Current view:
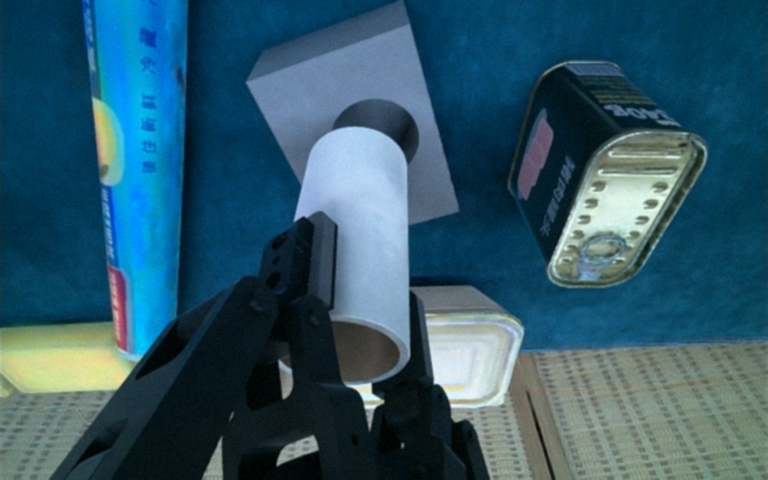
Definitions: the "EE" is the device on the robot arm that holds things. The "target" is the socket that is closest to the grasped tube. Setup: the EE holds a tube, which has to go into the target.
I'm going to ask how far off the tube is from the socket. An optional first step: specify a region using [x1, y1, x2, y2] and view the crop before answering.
[130, 10, 560, 440]
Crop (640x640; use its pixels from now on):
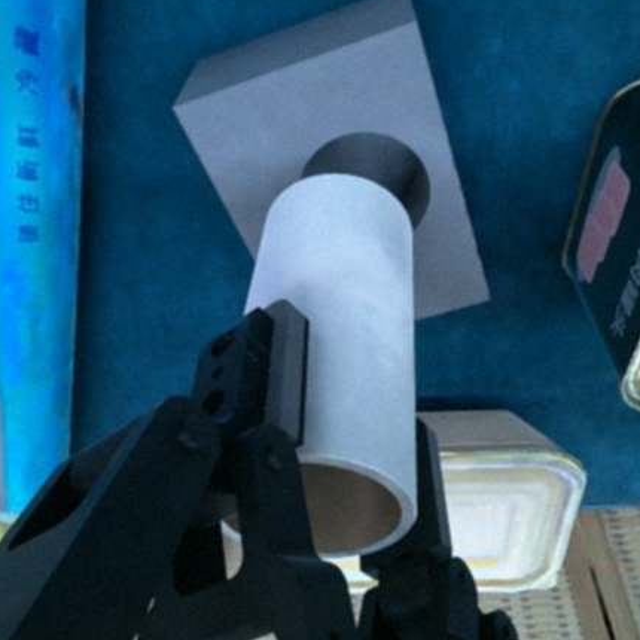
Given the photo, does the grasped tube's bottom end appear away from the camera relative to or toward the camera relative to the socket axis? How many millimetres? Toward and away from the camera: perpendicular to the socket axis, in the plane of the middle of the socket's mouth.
toward, 3 mm
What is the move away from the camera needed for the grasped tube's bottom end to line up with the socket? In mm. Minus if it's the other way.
3
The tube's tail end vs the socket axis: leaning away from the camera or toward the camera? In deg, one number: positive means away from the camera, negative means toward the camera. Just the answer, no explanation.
6.5
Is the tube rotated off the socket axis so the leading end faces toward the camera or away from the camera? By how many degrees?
toward, 6.5°
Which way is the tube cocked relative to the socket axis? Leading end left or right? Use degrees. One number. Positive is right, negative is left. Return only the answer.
3.3
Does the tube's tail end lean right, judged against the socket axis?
no
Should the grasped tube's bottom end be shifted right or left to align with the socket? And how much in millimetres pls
right, 9 mm
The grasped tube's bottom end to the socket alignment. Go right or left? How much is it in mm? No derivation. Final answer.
right, 9 mm
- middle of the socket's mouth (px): [364, 195]
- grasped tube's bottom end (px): [338, 236]
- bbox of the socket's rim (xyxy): [298, 131, 430, 251]
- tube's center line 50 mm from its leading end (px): [326, 353]
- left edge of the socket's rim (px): [298, 195]
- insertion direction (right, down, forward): [-0.03, -0.65, 0.76]
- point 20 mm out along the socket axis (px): [365, 223]
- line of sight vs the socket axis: 27.8°
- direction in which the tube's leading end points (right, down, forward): [0.03, -0.73, 0.68]
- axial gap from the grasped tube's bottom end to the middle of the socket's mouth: 33 mm
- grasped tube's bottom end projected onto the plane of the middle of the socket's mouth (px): [339, 188]
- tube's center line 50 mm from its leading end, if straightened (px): [336, 338]
